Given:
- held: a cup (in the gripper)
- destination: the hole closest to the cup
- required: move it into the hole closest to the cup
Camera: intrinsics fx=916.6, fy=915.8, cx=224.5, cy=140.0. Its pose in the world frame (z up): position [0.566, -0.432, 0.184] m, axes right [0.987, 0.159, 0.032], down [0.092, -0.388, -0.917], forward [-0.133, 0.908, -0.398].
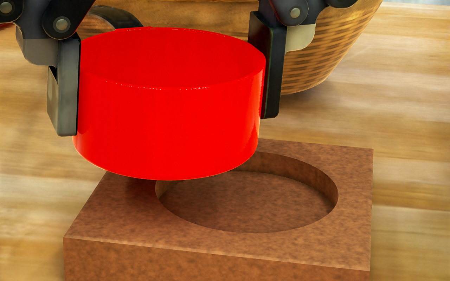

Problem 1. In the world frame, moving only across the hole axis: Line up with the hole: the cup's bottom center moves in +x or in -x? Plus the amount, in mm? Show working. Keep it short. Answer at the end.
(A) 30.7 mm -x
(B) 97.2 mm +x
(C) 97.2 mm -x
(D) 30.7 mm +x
Move right ≈ 32.3 mm, along [0.99, 0.16, 0.00]
Move away from the camera ≈ 8.0 mm, along [-0.16, 0.99, 0.00]
x: 32.3 × 0.99 + 8.0 × -0.16 = 30.7 mm
Final answer: D
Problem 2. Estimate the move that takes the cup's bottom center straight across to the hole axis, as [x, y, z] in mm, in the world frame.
[30.5, 13.2, 0.0]
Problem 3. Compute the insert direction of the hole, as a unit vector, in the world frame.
[0.00, 0.00, -1.00]
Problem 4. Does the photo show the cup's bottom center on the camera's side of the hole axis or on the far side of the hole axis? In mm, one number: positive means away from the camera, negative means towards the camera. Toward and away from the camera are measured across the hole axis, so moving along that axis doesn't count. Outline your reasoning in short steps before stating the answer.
Bottom at (165, 142), hole at (246, 188)
Gap along the axis ≈ 22.7 mm
Pushed straight in, it lands at (165, 195)
Its miss has a component of 9.0 px towards the camera
Scale that way ≈ 1.13 px/mm
Offset = 9.0 / 1.13 = 8.0 mm
Final answer: -8.0
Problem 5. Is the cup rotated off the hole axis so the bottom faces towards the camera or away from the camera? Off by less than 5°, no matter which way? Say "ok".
ok
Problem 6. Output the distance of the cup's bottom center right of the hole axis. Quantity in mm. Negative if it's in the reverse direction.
-32.3
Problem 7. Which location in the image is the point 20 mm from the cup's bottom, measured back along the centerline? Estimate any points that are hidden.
(166, 93)
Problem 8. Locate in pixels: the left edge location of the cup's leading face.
(73, 138)
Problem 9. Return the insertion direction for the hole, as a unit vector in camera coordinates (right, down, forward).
[-0.03, 0.92, 0.40]
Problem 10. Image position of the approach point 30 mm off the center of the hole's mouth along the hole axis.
(249, 119)
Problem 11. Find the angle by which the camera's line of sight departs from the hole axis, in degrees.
64
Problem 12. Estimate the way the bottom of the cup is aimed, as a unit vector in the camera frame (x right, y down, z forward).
[-0.05, 0.92, 0.39]
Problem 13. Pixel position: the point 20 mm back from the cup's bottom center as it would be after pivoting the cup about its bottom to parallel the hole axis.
(166, 93)
